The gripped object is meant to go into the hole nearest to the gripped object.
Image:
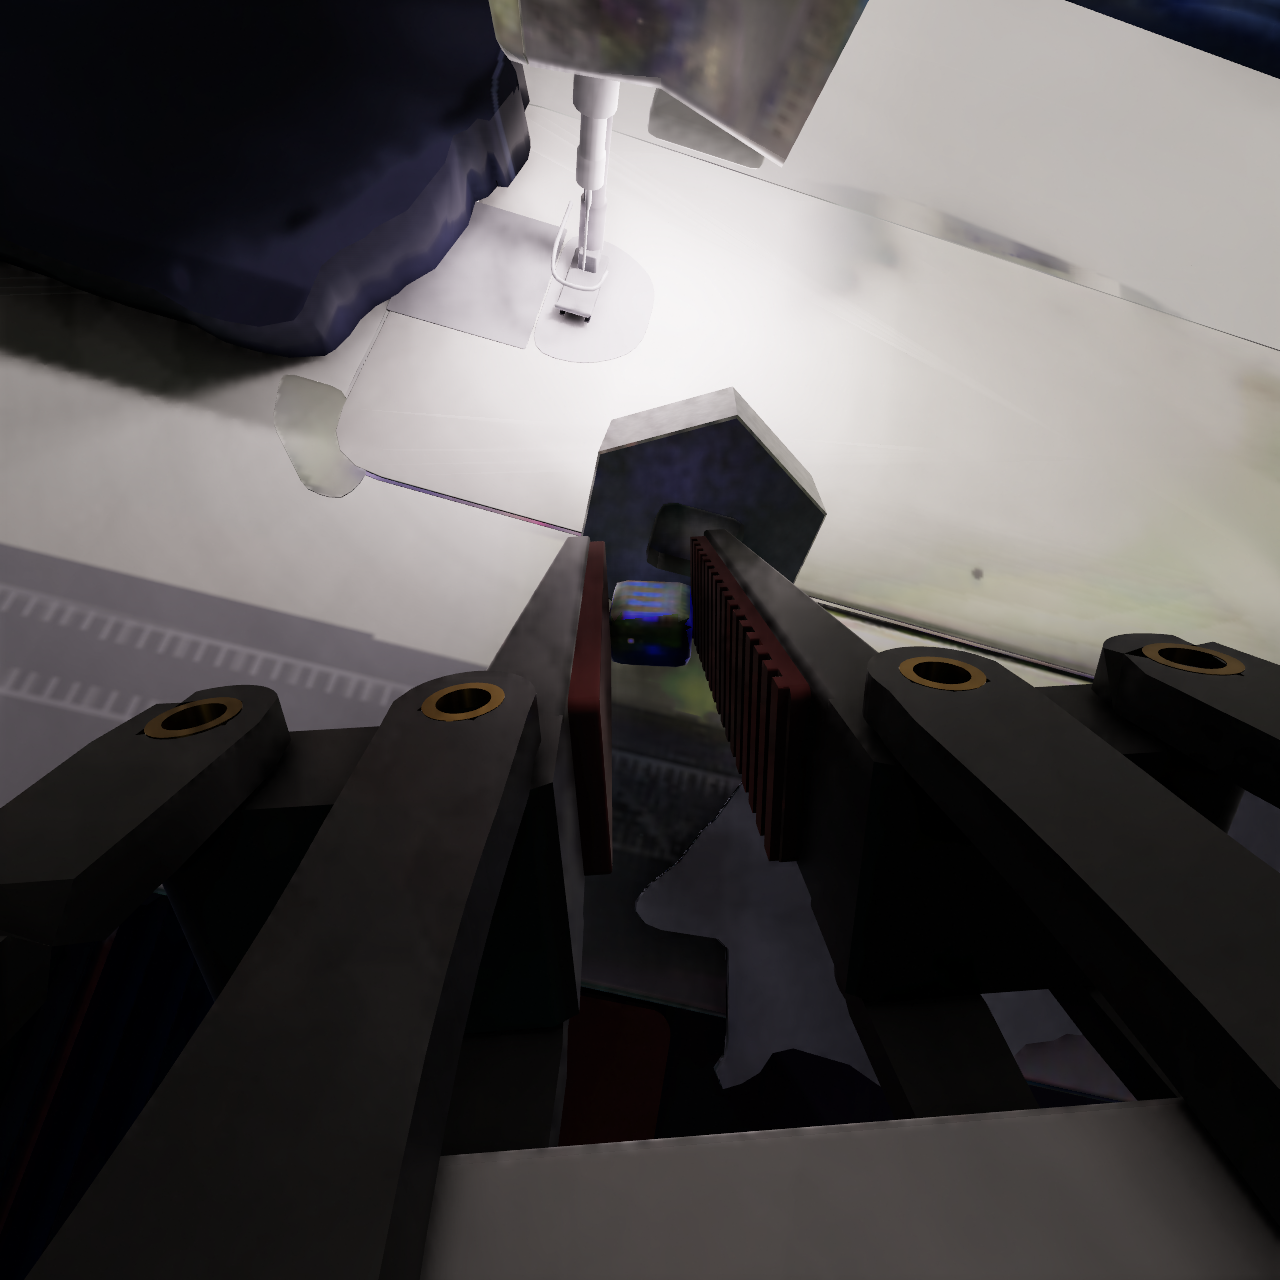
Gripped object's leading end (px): (653, 604)
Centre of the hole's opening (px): (694, 544)
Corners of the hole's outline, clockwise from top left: (661, 498), (749, 522), (724, 585), (642, 564)
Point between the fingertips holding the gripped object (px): (649, 592)
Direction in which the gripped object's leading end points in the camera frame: [0.08, -0.61, 0.79]
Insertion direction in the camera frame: [0.08, -0.59, 0.80]
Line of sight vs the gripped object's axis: 34°
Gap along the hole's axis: 18.0 mm
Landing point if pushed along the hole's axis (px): (658, 564)
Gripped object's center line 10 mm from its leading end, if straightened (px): (650, 631)

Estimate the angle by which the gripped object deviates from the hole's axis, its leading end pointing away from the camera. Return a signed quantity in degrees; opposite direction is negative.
-1

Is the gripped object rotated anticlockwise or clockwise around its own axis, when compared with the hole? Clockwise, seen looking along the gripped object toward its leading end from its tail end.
Anticlockwise

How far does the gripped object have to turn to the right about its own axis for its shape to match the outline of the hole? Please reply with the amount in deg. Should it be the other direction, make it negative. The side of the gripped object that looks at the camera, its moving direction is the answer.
+14

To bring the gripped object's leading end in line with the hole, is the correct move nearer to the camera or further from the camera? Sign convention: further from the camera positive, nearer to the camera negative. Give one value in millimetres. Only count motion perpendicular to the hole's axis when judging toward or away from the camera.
-6.1

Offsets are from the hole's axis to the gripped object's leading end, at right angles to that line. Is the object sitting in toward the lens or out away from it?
out

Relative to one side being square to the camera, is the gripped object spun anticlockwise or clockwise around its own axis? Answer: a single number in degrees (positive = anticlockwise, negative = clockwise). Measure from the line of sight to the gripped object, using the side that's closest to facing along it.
+5
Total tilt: 1°
